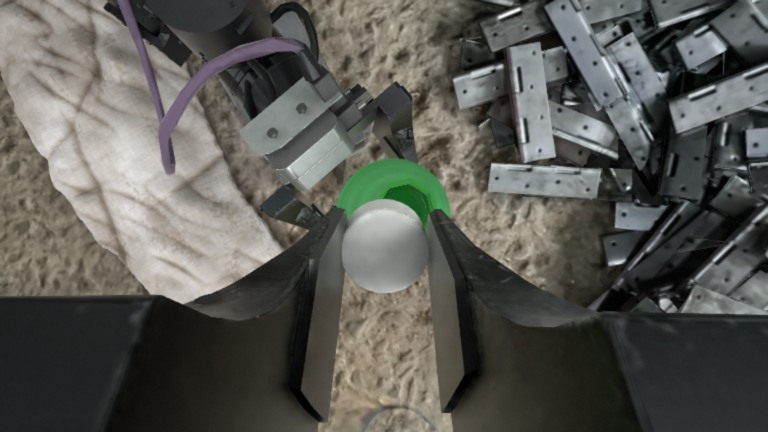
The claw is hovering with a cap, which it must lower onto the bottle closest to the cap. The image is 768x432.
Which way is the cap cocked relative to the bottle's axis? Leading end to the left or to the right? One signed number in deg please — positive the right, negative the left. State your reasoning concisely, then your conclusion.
Leading end at [384, 238]
10 mm back along its center line: [384, 247]
If it were straight, that would be at [385, 239]
The difference has a component of 0.3 px to the left
At about 2.92 px/mm, that's 0.3 / 2.92 = 0.1 mm
Its rear end leans asin(0.1 / 10) = 1° that way, so its leading end points to the right
Final answer: +1
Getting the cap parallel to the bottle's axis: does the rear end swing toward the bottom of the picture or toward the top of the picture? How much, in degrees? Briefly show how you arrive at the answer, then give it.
Leading end at [384, 238]
10 mm back along its center line: [384, 247]
If it were straight, that would be at [385, 239]
The difference has a component of 8.4 px toward the bottom of the picture
At about 2.93 px/mm, that's 8.4 / 2.93 = 2.9 mm
Its rear end leans asin(2.9 / 10) = 17° that way, so its leading end points toward the top of the picture
Final answer: Up, 17°
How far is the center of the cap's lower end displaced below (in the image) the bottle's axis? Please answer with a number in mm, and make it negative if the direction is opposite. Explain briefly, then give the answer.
Leading end at [384, 238], bottle at [406, 209]
Gap along the axis ≈ 7.4 mm
Pushed straight on, it lands at [383, 237]
Its miss has a component of 28.6 px toward the bottom of the picture
Scale that way ≈ 2.6 px/mm
Offset = 28.6 / 2.6 = 11.0 mm
Final answer: +11.0
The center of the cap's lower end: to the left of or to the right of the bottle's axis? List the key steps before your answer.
Leading end at [384, 238], bottle at [406, 209]
Gap along the axis ≈ 7.4 mm
Pushed straight on, it lands at [383, 237]
Its miss has a component of 22.9 px to the left
Scale that way ≈ 2.6 px/mm
Offset = 22.9 / 2.6 = 8.8 mm
Final answer: Left
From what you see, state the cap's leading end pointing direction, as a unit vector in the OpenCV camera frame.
[-0.01, -0.27, 0.96]
